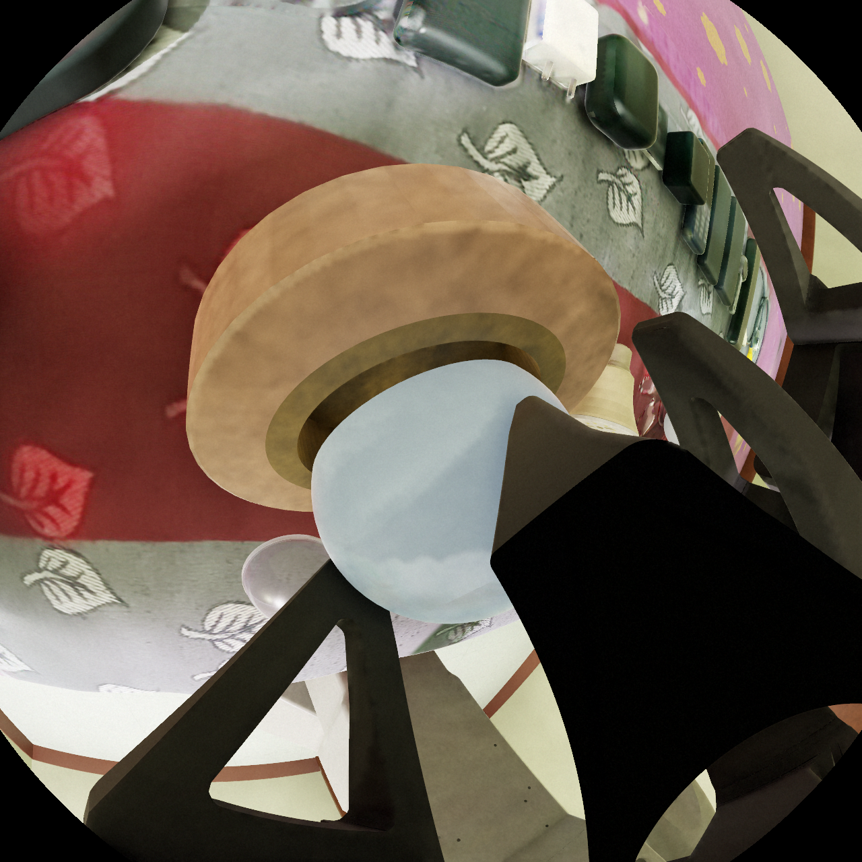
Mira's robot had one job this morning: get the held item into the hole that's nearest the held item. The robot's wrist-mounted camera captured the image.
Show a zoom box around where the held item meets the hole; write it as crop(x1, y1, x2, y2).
crop(290, 200, 710, 620)
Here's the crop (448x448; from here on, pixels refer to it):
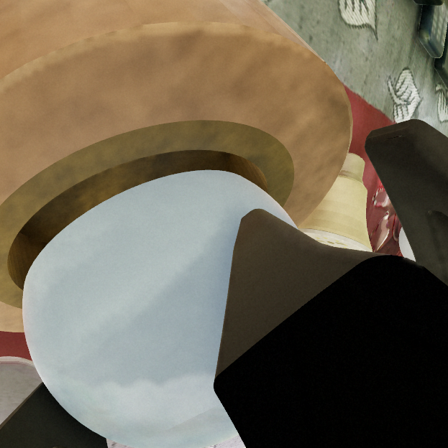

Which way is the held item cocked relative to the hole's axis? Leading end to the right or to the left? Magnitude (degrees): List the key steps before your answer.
Leading end at (148, 259)
30 mm back along its center line: (209, 381)
If it were straight, that would be at (196, 387)
The difference has a component of 14.1 px to the right
At about 5.02 px/mm, that's 14.1 / 5.02 = 2.8 mm
Its tail end leans asin(2.8 / 30) = 5° that way, so its leading end points to the left
Answer: 5° left

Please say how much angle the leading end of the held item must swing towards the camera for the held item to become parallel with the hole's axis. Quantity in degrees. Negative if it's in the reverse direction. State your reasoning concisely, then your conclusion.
If it were straight, the held item would be seen about 66° from end-on
It's seen about 65° from end-on
Its tail end leans 66 - 65 = 1° nearer to the camera, so its leading end points further from the camera
Answer: +1

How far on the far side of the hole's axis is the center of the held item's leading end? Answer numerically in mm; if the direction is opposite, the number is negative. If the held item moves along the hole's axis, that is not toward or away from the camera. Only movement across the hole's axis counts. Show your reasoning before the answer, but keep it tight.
Leading end at (148, 259), hole at (144, 243)
Gap along the axis ≈ 4.2 mm
Pushed straight in, it lands at (142, 243)
Its miss has a component of 0.7 px nearer to the camera
Scale that way ≈ 1.93 px/mm
Offset = 0.7 / 1.93 = 0.4 mm
Answer: -0.4

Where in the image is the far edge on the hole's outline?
(160, 286)

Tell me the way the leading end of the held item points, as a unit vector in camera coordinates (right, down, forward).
[-0.41, -0.80, 0.45]

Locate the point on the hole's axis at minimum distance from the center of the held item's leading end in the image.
(150, 259)
